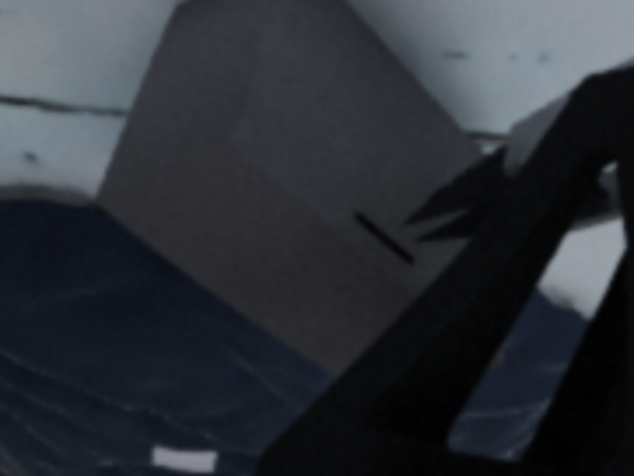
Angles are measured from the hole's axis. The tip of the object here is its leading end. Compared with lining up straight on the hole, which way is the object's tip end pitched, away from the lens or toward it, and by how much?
Away from the lens, 8.6°

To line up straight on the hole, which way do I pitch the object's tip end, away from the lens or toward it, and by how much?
Toward the lens, 8.6°

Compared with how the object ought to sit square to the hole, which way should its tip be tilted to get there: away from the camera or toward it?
Toward it

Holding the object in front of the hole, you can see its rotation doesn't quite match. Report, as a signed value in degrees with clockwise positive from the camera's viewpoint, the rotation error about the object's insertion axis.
+11.3 degrees

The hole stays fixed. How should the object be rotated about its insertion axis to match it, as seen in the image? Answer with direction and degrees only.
counterclockwise 11.3 degrees
